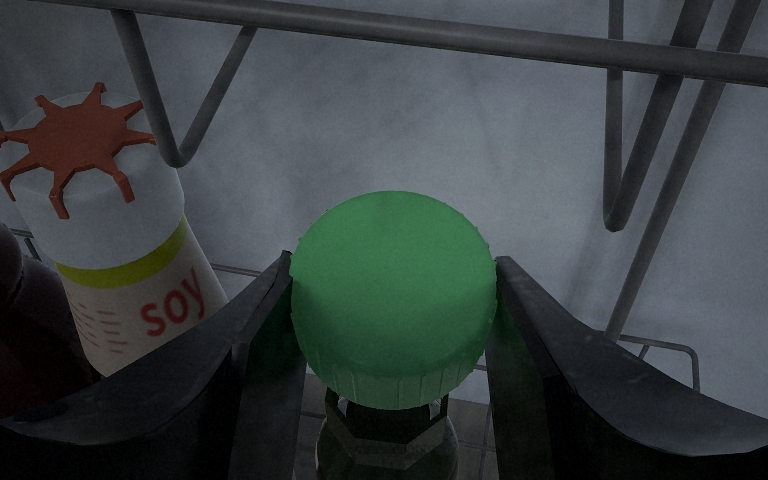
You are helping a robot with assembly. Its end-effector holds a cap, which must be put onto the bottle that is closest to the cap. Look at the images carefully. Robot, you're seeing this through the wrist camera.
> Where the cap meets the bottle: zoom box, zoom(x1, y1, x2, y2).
zoom(180, 100, 560, 480)
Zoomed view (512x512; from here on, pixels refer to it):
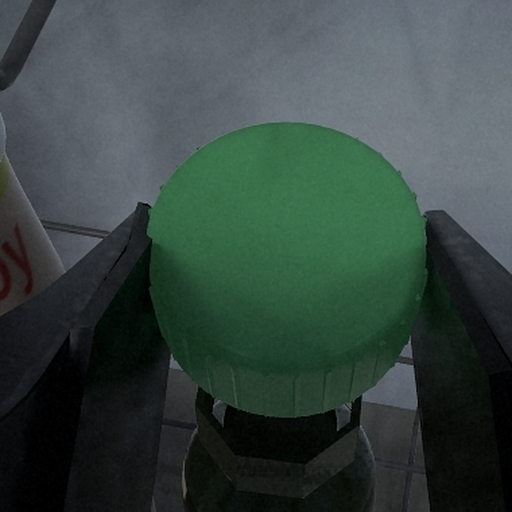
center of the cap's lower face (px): (285, 292)
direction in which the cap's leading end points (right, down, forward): [0.01, 0.51, 0.86]
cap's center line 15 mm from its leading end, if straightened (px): (286, 228)
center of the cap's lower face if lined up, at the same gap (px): (282, 246)
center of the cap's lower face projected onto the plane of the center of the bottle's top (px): (285, 425)
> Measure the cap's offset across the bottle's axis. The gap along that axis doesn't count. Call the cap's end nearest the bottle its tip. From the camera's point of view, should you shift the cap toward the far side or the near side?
The far side
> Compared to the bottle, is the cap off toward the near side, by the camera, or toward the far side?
Toward the near side, 8.1 mm.
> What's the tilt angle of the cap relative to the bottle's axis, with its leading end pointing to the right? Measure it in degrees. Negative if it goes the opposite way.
0
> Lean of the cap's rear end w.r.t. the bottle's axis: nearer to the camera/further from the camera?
nearer
